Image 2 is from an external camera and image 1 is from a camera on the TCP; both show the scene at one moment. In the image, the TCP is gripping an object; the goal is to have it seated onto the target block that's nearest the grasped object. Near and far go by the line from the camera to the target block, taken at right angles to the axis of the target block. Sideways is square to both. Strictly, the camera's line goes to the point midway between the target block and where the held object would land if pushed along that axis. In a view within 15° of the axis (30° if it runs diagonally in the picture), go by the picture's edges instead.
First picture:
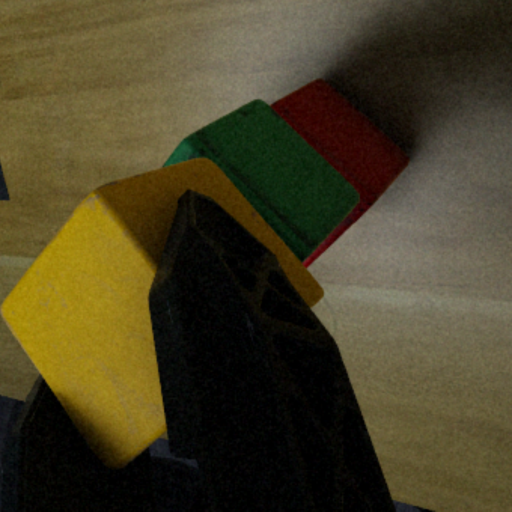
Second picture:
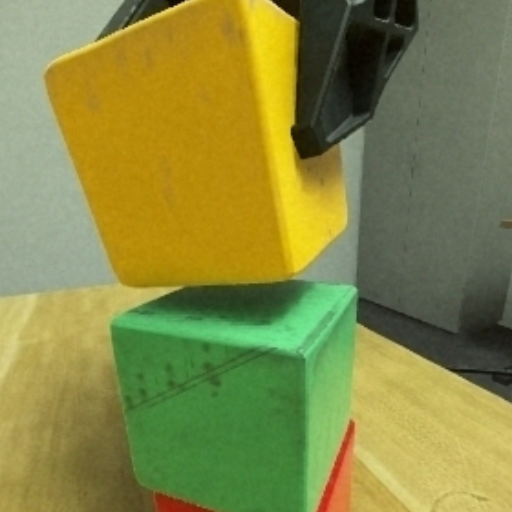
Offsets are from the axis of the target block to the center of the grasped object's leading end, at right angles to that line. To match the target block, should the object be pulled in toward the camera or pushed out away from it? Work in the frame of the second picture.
Pulled in

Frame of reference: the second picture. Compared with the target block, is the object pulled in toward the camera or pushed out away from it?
Pushed out

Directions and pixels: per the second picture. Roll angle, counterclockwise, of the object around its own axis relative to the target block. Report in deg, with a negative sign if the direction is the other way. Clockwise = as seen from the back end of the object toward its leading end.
-1

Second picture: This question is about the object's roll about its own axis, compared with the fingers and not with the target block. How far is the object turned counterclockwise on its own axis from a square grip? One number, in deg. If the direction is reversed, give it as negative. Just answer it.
1

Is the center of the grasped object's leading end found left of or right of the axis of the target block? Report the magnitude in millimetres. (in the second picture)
0 mm

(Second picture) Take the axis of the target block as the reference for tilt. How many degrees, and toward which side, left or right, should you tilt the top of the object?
10 degrees, right

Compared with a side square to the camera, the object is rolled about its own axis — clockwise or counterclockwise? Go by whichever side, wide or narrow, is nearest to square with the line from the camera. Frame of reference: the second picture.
Clockwise
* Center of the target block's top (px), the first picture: [199, 246]
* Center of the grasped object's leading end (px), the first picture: [213, 273]
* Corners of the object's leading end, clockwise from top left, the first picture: [209, 151], [329, 292], [217, 388], [117, 257]
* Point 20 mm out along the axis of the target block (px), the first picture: [151, 284]
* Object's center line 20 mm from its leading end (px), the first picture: [163, 301]
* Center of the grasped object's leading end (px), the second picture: [245, 256]
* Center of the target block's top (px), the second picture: [248, 298]
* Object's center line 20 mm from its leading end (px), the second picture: [224, 164]
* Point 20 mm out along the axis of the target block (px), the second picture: [244, 201]
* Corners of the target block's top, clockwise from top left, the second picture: [102, 318], [217, 270], [359, 283], [308, 352]
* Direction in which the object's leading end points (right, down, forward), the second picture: [0.18, 0.91, 0.38]
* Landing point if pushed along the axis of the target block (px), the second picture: [246, 287]
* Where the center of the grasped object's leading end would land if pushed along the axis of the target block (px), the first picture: [229, 259]
